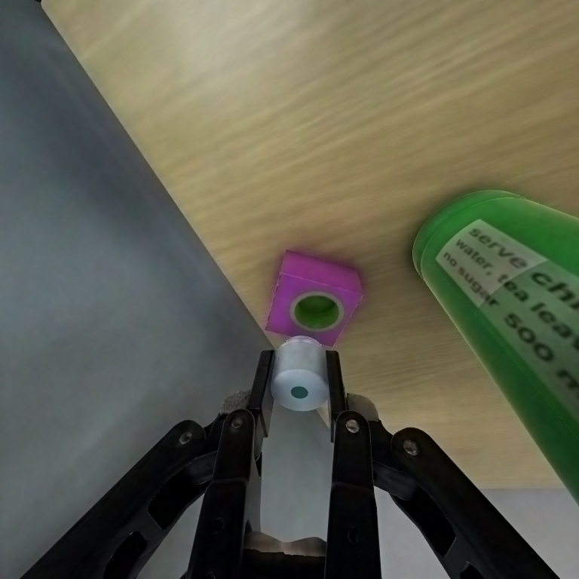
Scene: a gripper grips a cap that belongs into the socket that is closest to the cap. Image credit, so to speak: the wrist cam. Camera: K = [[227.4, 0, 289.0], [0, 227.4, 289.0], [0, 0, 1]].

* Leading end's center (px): (302, 352)
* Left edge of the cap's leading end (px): (281, 351)
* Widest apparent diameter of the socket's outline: 45 px
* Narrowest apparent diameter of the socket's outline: 33 px
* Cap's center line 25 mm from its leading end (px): (299, 386)
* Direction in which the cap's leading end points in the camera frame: [0.10, -0.45, 0.89]
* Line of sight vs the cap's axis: 42.0°
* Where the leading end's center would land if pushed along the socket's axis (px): (304, 316)
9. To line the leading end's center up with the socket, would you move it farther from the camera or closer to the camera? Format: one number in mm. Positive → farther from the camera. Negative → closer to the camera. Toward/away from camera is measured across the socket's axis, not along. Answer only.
-3
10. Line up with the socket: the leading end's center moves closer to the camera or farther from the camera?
Closer
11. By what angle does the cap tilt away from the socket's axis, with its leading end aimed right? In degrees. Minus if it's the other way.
-0.1
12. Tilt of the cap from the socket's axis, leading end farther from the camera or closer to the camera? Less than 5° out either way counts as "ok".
Farther
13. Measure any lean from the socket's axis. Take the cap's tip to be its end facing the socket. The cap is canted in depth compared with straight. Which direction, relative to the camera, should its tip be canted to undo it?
Toward the camera
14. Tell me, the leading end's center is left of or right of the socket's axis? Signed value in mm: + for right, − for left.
-8
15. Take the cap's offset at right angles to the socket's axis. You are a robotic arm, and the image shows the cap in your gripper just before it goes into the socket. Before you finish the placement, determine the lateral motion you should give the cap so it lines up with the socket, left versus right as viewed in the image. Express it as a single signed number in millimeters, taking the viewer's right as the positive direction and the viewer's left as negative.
+8 mm
